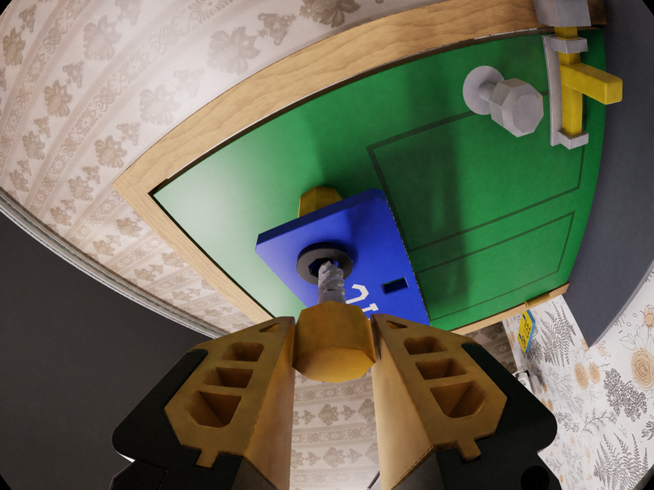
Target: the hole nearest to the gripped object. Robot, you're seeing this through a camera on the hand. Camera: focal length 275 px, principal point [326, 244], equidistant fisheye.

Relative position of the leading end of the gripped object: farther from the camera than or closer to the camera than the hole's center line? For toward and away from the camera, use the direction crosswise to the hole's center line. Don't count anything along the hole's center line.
Closer
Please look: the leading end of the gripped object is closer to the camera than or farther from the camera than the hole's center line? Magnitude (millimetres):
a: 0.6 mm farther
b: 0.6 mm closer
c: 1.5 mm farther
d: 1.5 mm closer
d
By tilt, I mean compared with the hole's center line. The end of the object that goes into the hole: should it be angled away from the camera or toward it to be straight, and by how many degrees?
Toward the camera, 6.3°
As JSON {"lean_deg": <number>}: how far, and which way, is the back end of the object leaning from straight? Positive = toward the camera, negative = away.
{"lean_deg": 6.3}
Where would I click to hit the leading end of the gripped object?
[330, 268]
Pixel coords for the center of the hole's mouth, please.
[324, 268]
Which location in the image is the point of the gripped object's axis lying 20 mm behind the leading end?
[331, 305]
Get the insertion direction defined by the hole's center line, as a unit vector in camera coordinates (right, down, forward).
[-0.03, -0.69, 0.73]
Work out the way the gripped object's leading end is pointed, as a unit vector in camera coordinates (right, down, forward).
[-0.01, -0.60, 0.80]
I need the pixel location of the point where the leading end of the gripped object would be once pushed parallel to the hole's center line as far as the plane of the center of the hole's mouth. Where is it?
[330, 266]
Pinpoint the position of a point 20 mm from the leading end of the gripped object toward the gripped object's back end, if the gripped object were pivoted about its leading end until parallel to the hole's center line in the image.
[332, 309]
